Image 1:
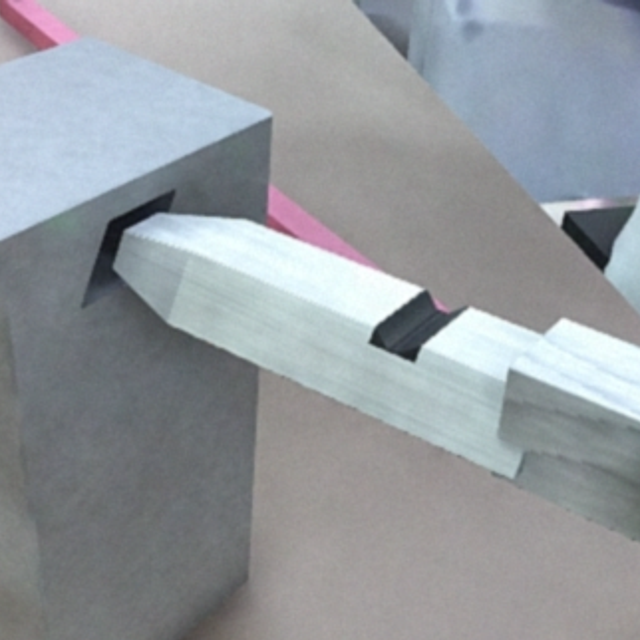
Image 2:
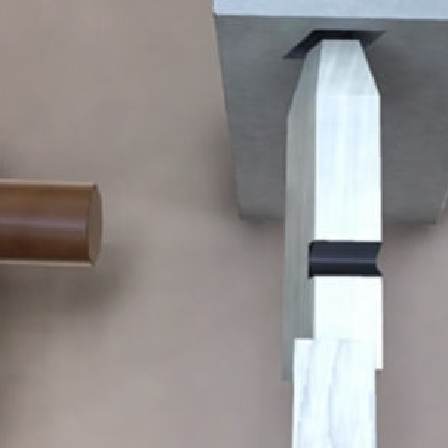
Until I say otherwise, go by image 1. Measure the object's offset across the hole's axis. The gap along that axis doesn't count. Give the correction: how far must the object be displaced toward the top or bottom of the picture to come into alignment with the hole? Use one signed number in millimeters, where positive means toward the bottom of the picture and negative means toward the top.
+1.2 mm

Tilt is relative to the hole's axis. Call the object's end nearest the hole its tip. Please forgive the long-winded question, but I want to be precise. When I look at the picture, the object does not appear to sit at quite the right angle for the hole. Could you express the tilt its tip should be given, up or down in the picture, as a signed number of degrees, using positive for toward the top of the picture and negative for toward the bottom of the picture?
+3°

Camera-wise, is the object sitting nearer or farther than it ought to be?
nearer
